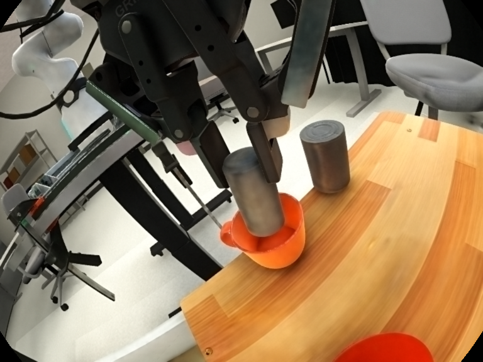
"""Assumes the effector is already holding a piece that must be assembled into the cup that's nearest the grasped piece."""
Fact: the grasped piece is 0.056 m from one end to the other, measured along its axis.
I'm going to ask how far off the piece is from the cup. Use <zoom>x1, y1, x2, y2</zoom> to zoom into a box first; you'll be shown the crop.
<zoom>180, 120, 360, 300</zoom>
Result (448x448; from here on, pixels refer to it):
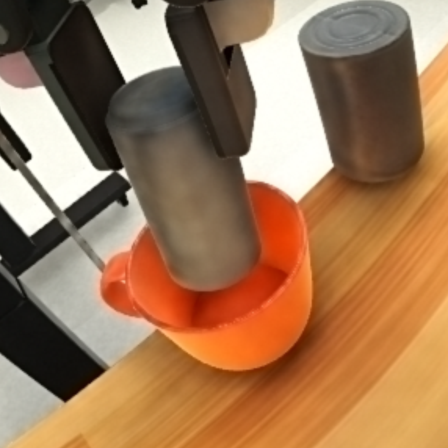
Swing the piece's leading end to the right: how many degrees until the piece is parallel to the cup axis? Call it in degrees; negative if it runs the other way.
7
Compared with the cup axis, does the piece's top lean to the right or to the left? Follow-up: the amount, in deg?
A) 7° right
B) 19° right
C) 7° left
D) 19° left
A
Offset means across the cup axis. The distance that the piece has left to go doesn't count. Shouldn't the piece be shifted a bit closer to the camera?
No
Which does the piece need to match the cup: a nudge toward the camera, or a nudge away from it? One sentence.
It needs a nudge away from the camera.
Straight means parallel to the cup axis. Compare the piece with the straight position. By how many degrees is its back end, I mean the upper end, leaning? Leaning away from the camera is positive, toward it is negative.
+3°
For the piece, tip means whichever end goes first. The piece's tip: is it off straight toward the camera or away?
Toward, by 3°.
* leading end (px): (214, 255)
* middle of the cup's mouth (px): (211, 247)
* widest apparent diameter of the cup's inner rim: 180 px
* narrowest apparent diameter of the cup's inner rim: 131 px
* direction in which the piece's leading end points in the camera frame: [0.31, 0.81, 0.50]
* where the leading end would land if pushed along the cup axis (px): (216, 259)
